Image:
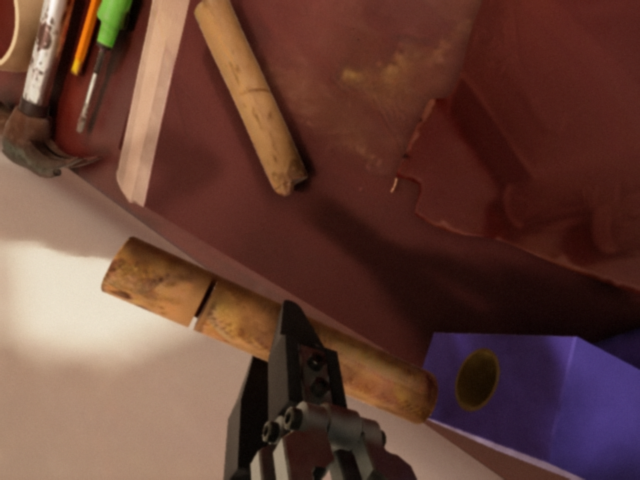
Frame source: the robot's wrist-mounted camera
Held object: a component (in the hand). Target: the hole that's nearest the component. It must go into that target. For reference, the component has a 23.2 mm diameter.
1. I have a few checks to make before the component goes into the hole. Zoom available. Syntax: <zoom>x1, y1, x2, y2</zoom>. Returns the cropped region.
<zoom>270, 220, 530, 480</zoom>
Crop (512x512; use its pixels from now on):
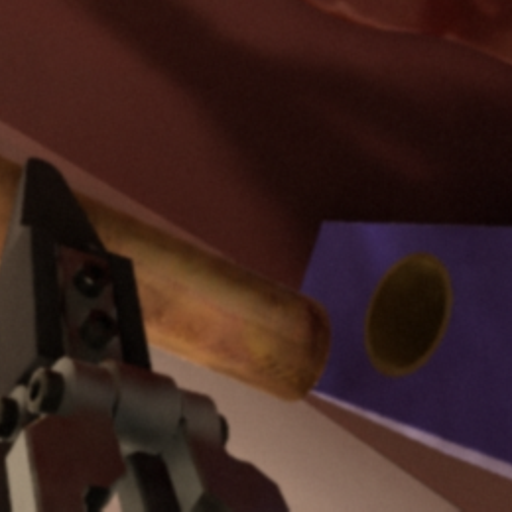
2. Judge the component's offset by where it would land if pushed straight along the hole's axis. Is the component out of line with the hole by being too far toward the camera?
No
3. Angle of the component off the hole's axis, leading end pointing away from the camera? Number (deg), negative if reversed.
0.6
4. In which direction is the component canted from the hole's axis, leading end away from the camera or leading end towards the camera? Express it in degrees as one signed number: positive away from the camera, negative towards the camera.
0.6
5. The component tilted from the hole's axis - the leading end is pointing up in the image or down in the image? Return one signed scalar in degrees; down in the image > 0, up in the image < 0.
-0.5
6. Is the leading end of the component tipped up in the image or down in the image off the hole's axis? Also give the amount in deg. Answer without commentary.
up, 0.5°
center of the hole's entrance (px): [405, 312]
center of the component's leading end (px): [301, 350]
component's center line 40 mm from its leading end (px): [148, 282]
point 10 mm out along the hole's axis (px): [369, 295]
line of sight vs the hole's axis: 54.4°
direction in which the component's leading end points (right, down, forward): [0.87, 0.44, 0.21]
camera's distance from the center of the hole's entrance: 21.5 cm
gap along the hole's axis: 16.1 mm
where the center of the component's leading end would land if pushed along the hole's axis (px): [360, 377]
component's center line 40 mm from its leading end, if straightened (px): [148, 281]
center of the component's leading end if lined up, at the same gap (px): [346, 284]
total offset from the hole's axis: 18.7 mm
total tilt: 0.8°
